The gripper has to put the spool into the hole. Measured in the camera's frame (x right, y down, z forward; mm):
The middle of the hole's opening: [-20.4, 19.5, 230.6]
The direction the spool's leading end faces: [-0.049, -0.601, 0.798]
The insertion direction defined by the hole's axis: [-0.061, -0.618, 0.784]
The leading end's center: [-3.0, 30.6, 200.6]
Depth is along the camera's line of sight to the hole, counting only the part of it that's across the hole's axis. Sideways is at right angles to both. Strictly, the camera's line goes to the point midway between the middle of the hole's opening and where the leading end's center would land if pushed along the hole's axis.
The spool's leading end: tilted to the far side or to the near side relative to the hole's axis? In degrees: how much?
far side, 1°
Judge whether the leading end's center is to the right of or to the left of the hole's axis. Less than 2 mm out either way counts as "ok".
right
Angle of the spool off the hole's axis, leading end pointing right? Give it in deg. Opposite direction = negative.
+1
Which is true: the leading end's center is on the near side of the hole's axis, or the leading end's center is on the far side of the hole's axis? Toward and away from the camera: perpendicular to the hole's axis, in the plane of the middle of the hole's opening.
near side
